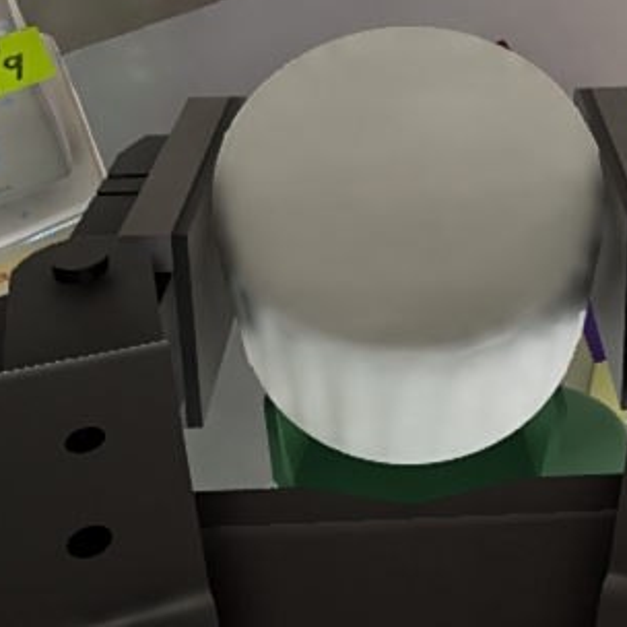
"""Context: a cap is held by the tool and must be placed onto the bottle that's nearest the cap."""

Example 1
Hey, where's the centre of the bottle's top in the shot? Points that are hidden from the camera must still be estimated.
[416, 407]
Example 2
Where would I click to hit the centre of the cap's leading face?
[413, 297]
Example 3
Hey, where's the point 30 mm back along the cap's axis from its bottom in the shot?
[412, 187]
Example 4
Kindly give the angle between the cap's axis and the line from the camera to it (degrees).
22°
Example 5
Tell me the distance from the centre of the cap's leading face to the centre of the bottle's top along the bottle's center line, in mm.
4.1 mm
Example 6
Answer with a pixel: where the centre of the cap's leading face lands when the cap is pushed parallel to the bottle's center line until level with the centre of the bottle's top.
[413, 312]
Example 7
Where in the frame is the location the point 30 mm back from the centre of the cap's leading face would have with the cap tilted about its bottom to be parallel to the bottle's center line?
[411, 170]
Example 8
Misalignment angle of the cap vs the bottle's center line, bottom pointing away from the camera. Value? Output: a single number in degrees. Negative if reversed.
4
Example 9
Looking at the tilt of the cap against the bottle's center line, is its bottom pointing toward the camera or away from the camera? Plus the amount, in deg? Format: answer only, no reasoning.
Away, 4°
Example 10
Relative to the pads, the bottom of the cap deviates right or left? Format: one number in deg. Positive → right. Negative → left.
-1
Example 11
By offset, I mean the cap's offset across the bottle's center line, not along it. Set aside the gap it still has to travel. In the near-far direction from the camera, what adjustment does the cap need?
Move it nearer the camera.
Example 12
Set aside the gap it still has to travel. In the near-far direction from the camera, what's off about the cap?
It's too far from the camera.
